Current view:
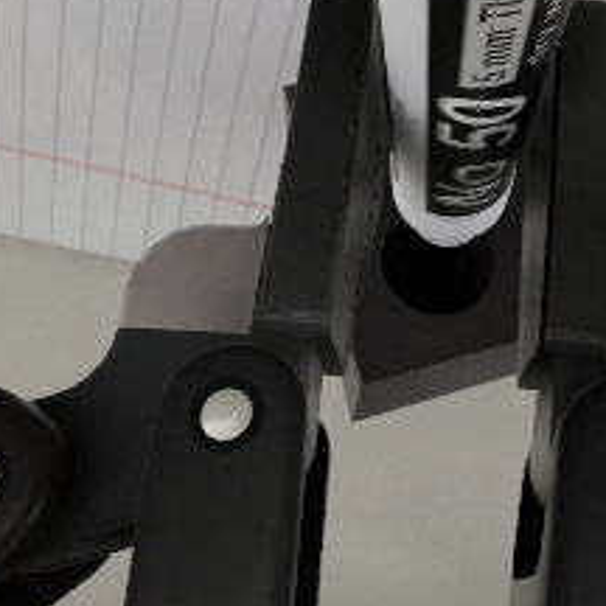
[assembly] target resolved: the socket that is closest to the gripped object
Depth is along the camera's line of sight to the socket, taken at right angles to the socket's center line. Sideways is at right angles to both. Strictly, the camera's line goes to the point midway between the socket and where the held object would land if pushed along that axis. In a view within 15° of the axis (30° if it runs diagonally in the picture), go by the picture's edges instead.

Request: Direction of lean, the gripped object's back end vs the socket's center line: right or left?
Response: Left
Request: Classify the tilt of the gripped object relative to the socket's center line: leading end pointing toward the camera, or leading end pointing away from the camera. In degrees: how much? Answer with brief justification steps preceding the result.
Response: If it were straight, the gripped object would be seen about 22° from end-on
It's seen about 17° from end-on
Its back end leans 22 - 17 = 5° toward the camera, so its leading end points away from the camera
Final answer: Away, 5°
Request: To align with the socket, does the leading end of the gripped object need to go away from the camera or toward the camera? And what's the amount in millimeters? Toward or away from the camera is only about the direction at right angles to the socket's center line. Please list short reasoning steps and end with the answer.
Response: Leading end at (447, 209), socket at (438, 257)
Gap along the axis ≈ 9.8 mm
Pushed straight in, it lands at (440, 230)
Its miss has a component of 26.0 px away from the camera
Scale that way ≈ 5.67 px/mm
Offset = 26.0 / 5.67 = 4.6 mm
Final answer: Toward, 4.6 mm
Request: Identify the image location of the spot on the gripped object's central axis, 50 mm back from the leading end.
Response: (462, 76)
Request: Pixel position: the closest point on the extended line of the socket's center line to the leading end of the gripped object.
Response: (446, 238)
